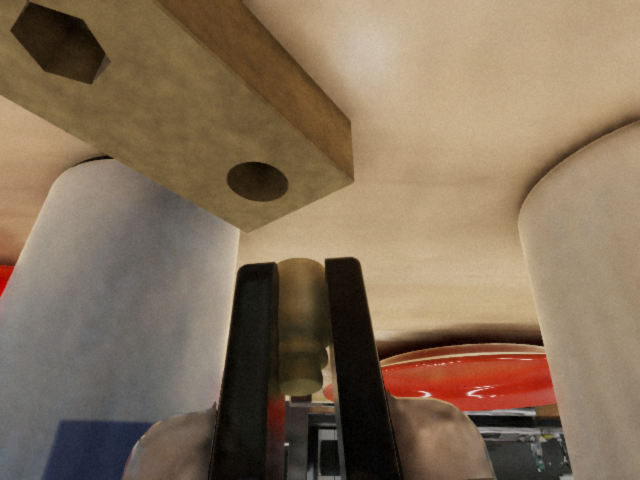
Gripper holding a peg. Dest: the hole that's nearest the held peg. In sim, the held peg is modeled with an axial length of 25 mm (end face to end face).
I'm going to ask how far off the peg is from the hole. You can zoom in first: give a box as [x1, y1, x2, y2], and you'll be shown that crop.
[150, 80, 500, 430]
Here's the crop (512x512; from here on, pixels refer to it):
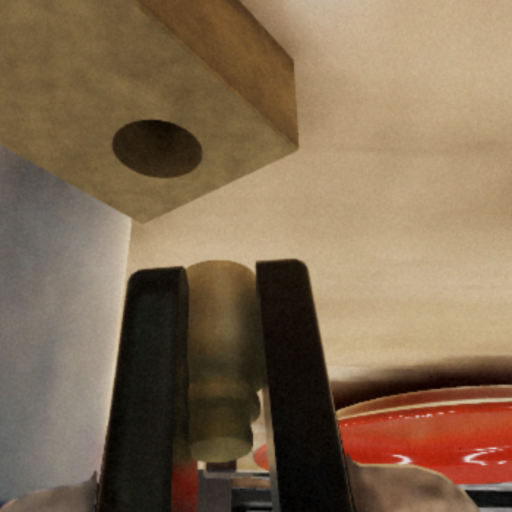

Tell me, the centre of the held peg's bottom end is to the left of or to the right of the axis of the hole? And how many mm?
11 mm right

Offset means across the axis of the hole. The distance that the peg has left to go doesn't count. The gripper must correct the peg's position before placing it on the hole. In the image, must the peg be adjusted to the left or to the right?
To the left

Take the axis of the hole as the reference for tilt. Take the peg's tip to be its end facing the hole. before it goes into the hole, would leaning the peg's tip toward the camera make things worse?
no
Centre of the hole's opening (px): (157, 150)
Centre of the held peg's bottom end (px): (216, 285)
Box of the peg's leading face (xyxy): [171, 257, 260, 310]
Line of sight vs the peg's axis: 53.5°
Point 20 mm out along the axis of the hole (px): (147, 252)
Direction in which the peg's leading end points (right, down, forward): [-0.06, -0.75, 0.66]
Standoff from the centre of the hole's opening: 25 mm
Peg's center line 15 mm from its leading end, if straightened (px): (213, 385)
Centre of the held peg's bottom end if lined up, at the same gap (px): (144, 283)
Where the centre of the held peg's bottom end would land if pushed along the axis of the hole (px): (220, 153)
